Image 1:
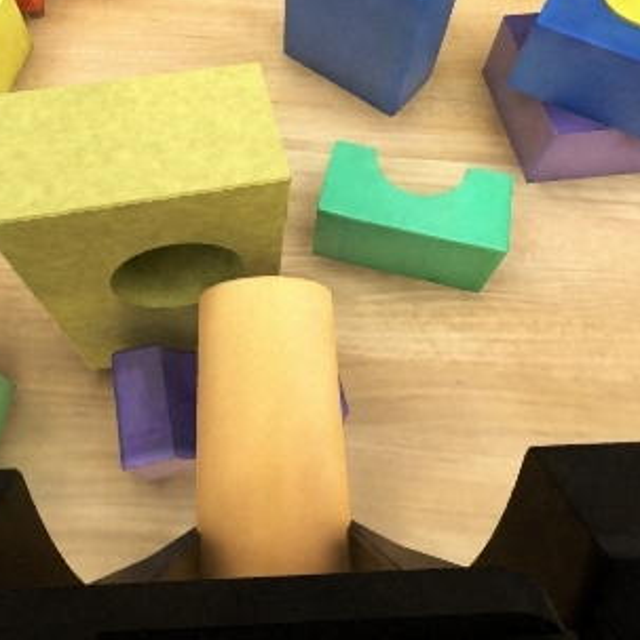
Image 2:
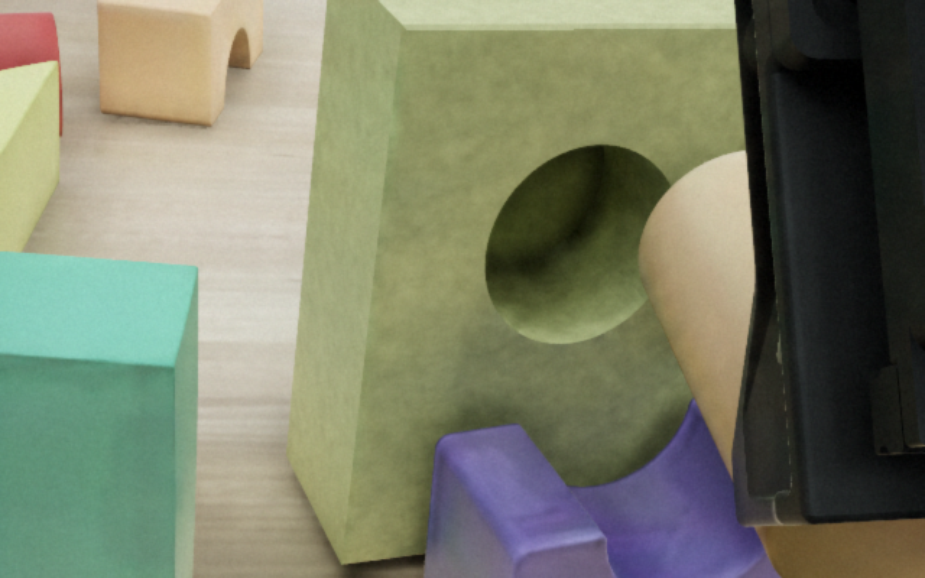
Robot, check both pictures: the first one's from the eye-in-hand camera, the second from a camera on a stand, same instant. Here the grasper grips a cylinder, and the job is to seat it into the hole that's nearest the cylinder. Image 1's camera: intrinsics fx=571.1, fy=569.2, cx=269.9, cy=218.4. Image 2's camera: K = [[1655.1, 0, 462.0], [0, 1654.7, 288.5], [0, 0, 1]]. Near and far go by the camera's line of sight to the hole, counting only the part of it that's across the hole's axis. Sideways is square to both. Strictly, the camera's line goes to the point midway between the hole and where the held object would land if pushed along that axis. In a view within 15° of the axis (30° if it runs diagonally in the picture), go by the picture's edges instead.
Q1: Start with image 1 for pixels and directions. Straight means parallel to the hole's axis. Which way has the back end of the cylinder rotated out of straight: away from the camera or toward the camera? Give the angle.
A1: Away from the camera, 7°
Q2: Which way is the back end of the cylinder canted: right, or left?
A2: It's canted left.
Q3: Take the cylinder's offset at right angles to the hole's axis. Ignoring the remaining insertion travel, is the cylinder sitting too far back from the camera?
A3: No.
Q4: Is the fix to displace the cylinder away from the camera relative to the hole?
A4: Yes
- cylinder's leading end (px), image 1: (264, 296)
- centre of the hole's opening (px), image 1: (178, 278)
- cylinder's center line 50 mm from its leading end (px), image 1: (269, 484)
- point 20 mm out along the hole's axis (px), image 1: (187, 339)
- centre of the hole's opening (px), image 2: (582, 247)
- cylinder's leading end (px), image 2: (733, 238)
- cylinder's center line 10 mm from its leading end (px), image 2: (750, 268)
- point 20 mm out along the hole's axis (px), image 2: (628, 295)
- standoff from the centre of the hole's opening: 14.3 mm
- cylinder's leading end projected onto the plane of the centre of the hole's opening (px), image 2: (698, 207)
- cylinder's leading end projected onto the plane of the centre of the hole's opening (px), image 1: (255, 254)
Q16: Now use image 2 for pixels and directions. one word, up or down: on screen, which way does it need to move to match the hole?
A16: down
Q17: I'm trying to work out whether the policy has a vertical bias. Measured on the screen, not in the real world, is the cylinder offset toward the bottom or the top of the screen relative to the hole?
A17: Top
